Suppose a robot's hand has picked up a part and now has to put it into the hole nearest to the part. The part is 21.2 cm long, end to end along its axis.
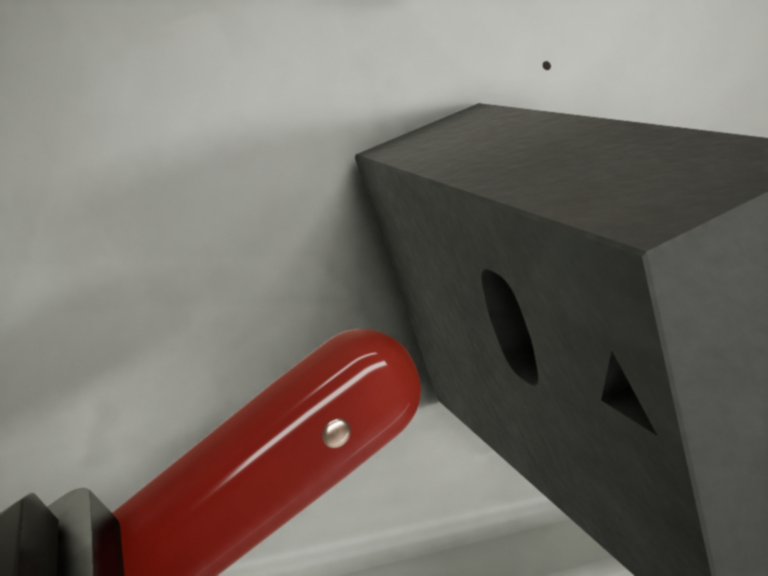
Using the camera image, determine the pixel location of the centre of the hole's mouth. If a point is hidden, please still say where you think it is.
(509,327)
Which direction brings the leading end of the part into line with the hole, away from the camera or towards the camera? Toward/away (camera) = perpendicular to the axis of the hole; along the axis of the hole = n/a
away
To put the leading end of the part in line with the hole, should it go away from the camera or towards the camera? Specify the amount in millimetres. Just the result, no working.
4.9 mm away
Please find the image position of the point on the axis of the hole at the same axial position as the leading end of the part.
(411,376)
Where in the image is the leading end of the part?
(407,353)
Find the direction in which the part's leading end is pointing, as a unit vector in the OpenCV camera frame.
[0.77, -0.58, 0.26]
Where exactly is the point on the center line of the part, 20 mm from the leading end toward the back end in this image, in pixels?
(306,433)
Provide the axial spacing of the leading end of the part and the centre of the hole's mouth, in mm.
18.9
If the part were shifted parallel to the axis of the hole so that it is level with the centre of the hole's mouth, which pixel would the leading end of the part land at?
(509,303)
